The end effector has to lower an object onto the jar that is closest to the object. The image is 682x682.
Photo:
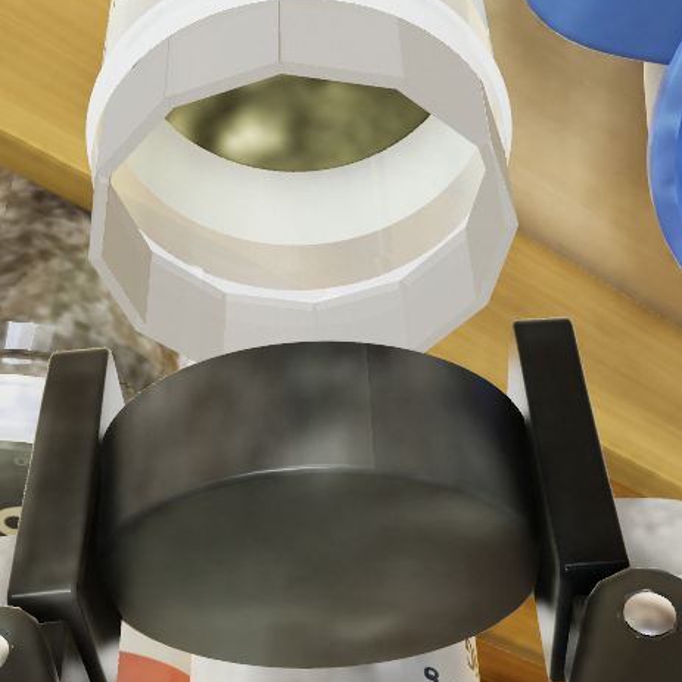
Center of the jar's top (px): [301, 241]
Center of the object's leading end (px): [315, 465]
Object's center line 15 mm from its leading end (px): [320, 580]
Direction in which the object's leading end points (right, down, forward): [-0.02, -0.82, 0.57]
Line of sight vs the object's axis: 60°
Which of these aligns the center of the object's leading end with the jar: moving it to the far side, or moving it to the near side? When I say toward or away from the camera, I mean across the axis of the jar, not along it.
Near side
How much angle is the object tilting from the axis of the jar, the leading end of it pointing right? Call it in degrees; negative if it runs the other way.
-1
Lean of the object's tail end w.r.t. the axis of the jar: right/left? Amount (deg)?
Right, 1°
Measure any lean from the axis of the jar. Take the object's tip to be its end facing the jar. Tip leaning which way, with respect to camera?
Toward the camera.
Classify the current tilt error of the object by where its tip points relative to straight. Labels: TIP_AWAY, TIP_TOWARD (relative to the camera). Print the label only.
TIP_TOWARD
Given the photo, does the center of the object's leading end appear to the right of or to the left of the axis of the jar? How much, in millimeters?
Right, 1 mm
